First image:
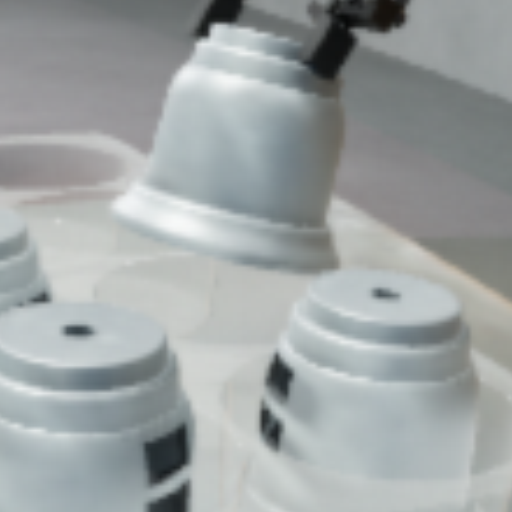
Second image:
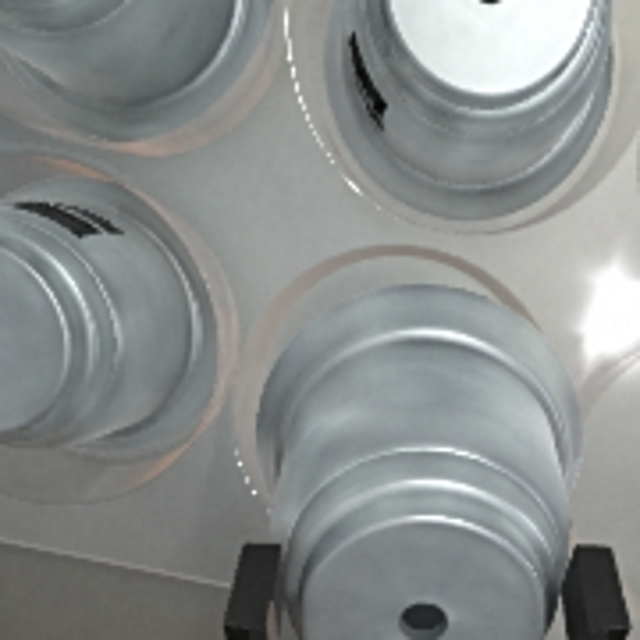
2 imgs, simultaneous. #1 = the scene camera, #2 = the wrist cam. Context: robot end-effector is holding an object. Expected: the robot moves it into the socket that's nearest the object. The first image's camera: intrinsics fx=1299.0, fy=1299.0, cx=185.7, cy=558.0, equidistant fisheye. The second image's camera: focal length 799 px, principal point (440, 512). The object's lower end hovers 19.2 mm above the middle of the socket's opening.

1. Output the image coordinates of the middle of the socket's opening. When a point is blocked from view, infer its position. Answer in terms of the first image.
(223, 295)

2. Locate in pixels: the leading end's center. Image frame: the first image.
(224, 242)

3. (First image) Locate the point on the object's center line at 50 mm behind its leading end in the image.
(255, 118)

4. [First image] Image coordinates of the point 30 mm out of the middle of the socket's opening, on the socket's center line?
(229, 222)

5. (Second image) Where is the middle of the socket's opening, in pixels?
(397, 417)

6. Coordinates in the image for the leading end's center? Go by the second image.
(420, 445)

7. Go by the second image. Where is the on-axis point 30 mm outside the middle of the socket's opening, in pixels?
(394, 436)

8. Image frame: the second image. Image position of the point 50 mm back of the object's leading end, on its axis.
(422, 537)

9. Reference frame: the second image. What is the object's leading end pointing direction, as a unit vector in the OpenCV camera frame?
[-0.03, -0.50, 0.87]

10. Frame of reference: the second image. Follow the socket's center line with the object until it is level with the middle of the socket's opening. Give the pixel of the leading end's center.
(420, 432)

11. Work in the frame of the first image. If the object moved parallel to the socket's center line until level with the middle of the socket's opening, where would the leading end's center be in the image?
(220, 288)

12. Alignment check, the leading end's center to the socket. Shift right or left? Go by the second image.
left

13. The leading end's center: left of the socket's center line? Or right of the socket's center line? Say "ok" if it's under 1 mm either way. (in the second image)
right

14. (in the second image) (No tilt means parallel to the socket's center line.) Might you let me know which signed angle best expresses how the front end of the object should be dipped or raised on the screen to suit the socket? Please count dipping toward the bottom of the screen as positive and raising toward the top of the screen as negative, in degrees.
+13°

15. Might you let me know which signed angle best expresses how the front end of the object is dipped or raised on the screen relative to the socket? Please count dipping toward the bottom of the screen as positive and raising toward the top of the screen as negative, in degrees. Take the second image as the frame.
-13°

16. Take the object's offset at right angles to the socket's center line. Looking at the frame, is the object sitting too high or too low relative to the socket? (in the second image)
Too low

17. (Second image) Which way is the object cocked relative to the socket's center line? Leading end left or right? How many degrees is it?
0°
